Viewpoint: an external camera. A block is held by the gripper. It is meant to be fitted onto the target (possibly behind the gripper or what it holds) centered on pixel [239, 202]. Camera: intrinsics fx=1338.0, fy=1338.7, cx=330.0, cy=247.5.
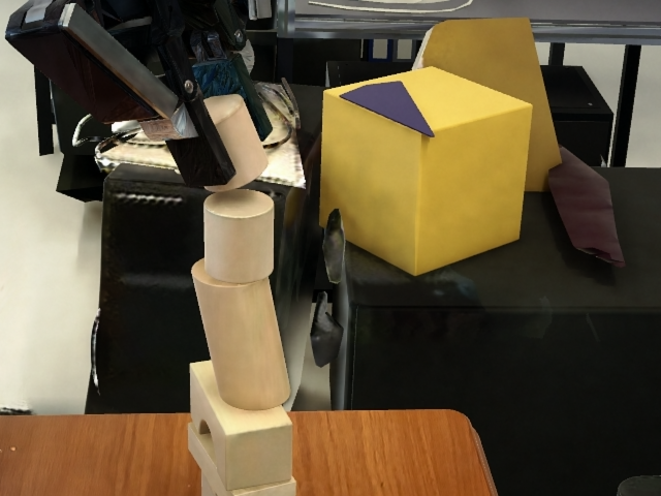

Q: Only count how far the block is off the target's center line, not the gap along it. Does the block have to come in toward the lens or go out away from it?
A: in
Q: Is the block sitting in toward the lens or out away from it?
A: out
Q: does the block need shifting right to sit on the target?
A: yes
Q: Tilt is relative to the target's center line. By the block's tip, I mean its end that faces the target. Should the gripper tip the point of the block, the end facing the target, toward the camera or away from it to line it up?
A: Toward the camera
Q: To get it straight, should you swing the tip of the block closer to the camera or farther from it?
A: closer
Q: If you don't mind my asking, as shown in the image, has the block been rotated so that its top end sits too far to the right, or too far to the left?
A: Its top end sits 21° too far to the left.
